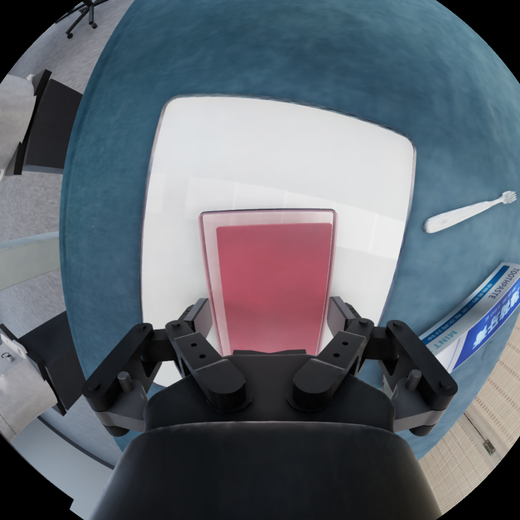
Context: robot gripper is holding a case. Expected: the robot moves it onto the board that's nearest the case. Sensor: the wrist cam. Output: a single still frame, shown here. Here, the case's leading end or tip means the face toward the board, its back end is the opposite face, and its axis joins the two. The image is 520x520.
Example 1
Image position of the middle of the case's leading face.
[269, 306]

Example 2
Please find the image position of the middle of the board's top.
[266, 282]

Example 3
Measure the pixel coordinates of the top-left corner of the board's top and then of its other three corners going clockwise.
[166, 92], [417, 138], [338, 413], [147, 383]

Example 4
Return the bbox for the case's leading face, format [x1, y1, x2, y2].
[199, 208, 336, 367]

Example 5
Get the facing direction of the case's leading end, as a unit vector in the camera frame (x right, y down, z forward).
[0.03, -0.36, 0.93]

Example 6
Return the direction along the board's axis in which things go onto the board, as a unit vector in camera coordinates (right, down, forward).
[0.04, -0.21, 0.98]

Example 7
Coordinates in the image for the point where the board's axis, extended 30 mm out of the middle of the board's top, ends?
[265, 297]

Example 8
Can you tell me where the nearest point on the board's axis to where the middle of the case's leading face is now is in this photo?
[266, 289]

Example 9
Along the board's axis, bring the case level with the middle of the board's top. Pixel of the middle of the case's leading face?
[269, 297]

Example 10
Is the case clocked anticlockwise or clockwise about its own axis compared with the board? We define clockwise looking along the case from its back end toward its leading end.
anticlockwise

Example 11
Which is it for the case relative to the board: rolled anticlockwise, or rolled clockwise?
anticlockwise

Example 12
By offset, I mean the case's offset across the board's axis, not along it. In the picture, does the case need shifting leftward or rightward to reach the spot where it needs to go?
It needs shifting leftward.

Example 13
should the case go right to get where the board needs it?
no

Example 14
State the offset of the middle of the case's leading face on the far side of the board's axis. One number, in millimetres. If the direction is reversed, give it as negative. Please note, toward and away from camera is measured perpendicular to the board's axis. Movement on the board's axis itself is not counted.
12

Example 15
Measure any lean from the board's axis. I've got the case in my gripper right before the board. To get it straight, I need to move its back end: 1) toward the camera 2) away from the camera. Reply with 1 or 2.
1
